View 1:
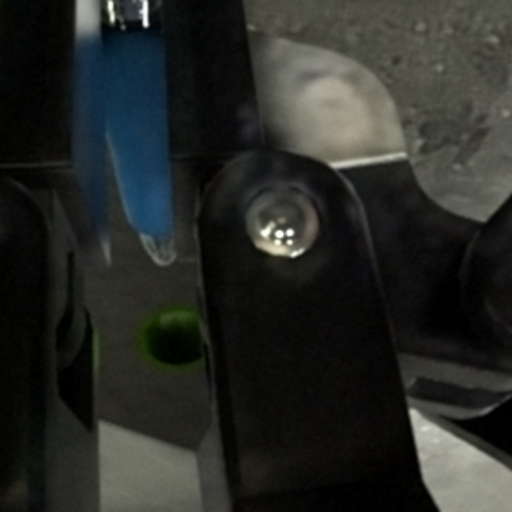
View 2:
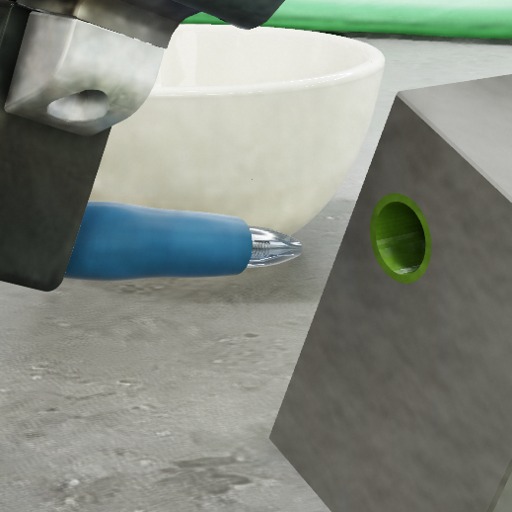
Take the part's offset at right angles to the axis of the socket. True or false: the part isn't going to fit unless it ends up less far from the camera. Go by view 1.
False
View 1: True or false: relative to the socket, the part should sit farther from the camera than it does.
True
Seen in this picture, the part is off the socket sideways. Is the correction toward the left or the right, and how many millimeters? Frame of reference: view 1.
Toward the right, 0.7 mm
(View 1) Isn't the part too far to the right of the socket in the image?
No
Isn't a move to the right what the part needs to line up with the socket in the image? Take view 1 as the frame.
Yes
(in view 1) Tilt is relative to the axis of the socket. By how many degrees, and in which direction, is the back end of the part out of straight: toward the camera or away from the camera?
11°, toward the camera
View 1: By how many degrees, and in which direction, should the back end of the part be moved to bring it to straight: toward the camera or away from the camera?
11°, away from the camera
